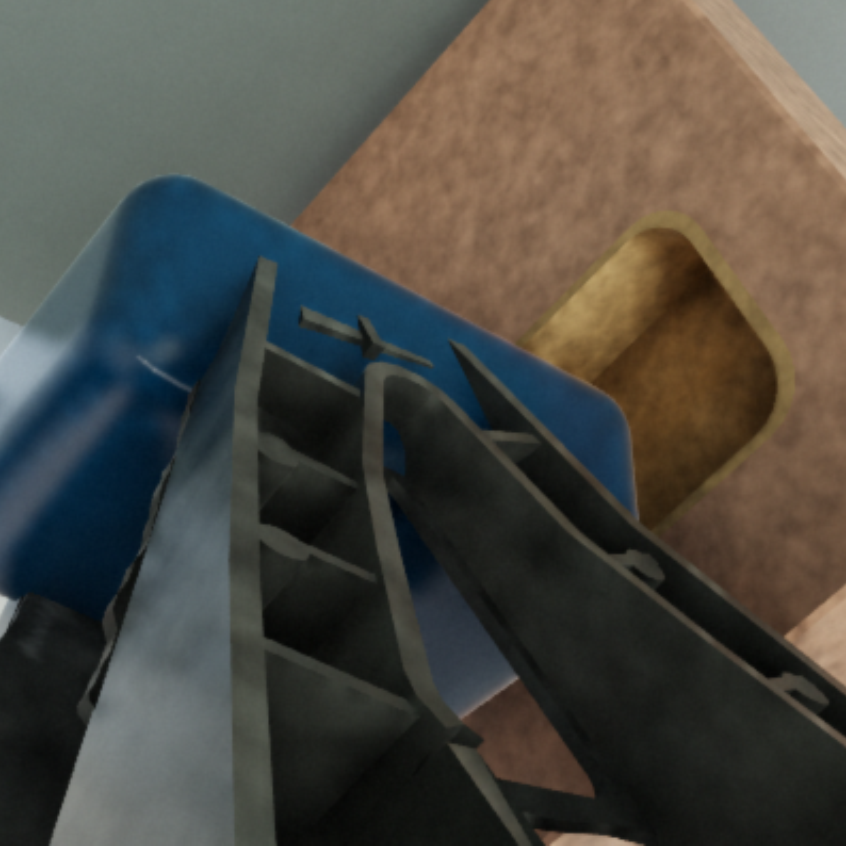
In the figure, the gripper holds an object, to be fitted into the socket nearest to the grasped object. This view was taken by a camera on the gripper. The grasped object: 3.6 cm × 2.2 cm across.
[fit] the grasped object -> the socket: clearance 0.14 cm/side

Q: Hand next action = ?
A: Tilt the object's rear end 9 deg down in the image and 19 deg closer to the camera, pivoting on its leading end. Turn it 12 deg counterclockwise, as seen from its rear end. Shift the object 15.1 mm up in the image and 3.0 mm farther from the camera. Then push it straight in.
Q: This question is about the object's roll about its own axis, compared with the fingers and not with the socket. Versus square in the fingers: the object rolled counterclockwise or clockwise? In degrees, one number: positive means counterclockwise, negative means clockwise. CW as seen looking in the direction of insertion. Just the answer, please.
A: -11
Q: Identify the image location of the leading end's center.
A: (528, 589)
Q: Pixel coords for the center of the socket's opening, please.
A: (584, 432)
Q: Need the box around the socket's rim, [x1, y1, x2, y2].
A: [407, 204, 800, 666]
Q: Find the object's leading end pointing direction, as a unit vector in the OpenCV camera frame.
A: [0.83, 0.46, 0.32]
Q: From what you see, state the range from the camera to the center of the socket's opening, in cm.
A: 15.1 cm
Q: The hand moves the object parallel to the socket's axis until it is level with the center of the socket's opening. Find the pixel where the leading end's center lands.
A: (567, 598)
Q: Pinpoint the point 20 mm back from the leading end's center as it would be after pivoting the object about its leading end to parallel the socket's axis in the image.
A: (371, 553)
